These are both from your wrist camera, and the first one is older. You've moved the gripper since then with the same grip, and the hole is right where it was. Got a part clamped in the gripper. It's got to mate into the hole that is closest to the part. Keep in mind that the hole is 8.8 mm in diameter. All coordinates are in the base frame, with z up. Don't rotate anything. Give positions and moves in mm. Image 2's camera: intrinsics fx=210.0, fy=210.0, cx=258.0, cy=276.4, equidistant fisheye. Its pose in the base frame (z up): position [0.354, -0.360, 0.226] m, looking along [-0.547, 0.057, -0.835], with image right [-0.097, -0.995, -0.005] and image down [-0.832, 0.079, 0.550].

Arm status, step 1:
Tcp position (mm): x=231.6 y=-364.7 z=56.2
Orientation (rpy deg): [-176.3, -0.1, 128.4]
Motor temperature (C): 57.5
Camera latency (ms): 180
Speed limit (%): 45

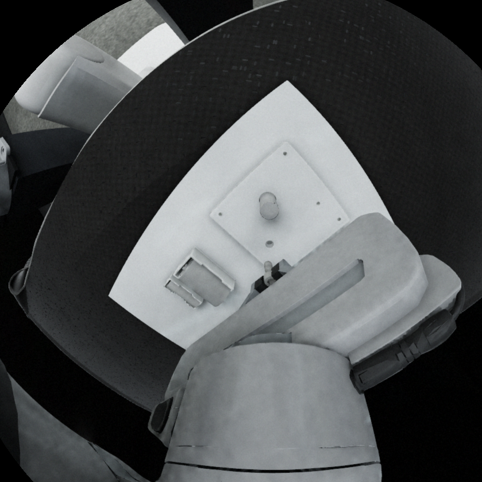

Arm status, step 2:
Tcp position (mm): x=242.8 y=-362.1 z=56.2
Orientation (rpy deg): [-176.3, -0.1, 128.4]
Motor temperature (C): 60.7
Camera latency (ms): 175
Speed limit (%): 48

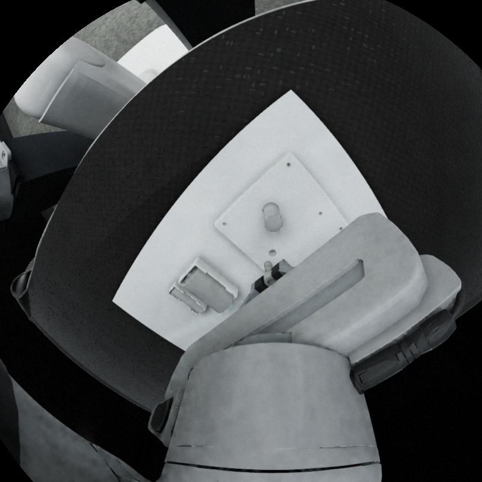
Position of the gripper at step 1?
x=231.6 y=-364.7 z=56.2

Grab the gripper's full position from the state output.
x=242.8 y=-362.1 z=56.2
